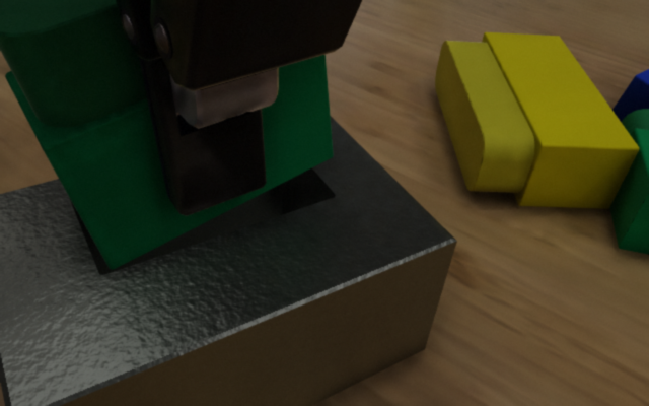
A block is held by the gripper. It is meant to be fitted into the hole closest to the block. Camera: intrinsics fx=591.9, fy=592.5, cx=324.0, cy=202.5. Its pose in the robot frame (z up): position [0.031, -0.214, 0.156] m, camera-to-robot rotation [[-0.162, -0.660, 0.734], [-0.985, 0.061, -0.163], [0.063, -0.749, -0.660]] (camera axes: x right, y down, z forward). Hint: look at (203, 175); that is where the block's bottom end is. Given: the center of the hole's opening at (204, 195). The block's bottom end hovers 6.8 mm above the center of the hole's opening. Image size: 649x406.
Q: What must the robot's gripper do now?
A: Swing the block's upper end 9° right and 4° to the far side, pivoting on its bottom. Twist it 4° clockwise, as seen from its upper end. Then guide it straight in.

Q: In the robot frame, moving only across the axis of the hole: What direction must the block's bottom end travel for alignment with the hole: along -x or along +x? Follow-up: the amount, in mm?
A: 0 mm

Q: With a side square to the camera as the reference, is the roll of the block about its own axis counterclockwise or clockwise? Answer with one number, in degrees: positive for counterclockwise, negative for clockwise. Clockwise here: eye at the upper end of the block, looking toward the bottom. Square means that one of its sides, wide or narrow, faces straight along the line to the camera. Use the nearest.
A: +14

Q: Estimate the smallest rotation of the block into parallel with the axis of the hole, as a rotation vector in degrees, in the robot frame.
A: [8, 4, 0]

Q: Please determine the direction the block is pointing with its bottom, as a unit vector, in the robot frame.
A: [0.07, -0.15, -0.99]

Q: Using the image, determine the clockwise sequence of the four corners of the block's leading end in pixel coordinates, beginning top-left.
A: (70, 194), (275, 100), (335, 156), (110, 271)

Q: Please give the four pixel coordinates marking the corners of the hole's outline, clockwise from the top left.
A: (67, 194), (282, 134), (336, 196), (100, 276)

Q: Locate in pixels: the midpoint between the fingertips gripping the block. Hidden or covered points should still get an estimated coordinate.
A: (183, 146)

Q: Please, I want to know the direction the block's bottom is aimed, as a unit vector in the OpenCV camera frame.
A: [0.07, 0.68, 0.73]

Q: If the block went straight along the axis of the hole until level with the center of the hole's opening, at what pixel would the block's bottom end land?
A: (205, 194)
